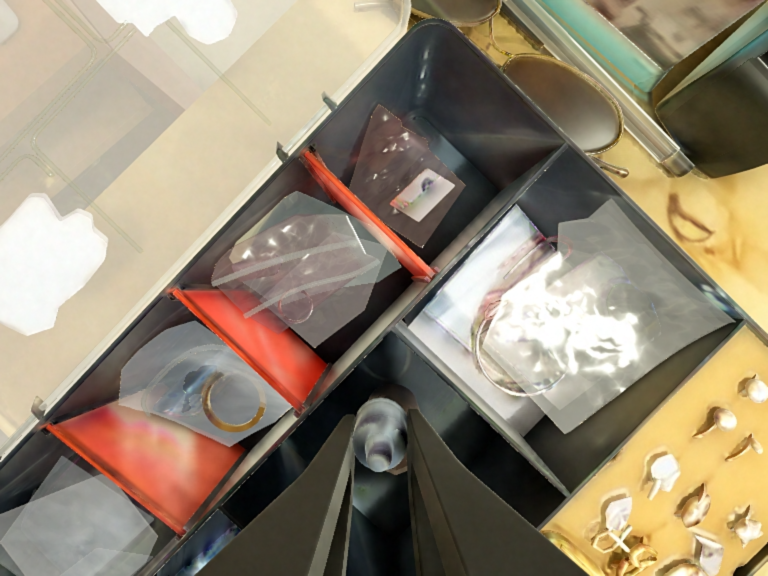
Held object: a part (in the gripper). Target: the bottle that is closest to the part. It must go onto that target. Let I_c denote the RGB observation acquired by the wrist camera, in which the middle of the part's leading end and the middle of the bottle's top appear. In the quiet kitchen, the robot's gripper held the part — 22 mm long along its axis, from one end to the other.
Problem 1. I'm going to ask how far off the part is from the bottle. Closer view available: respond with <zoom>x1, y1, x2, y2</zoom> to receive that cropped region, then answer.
<zoom>300, 330, 490, 520</zoom>
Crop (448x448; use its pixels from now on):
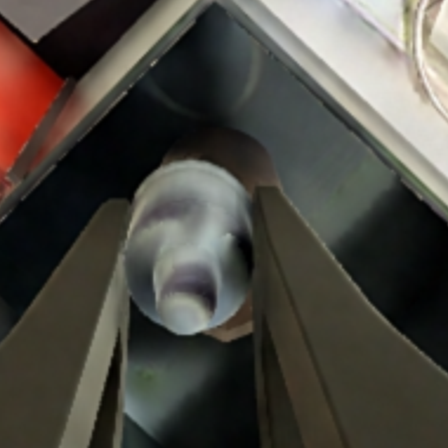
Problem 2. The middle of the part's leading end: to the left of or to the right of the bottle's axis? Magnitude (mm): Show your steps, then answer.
Leading end at [192, 222], bottle at [226, 294]
Gap along the axis ≈ 0.9 mm
Pushed straight on, it lands at [193, 219]
Its miss has a component of 31.4 px to the left
Scale that way ≈ 7.53 px/mm
Offset = 31.4 / 7.53 = 4.2 mm
=> Left, 4.2 mm
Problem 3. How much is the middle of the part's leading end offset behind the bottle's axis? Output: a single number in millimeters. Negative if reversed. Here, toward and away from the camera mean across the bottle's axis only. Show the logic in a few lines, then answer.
Leading end at [192, 222], bottle at [226, 294]
Gap along the axis ≈ 0.9 mm
Pushed straight on, it lands at [193, 219]
Its miss has a component of 76.2 px toward the viewer
Scale that way ≈ 7.41 px/mm
Offset = 76.2 / 7.41 = 10.3 mm
=> -10.3
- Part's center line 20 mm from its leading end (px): [187, 301]
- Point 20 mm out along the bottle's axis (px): [233, 389]
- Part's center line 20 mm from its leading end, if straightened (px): [191, 301]
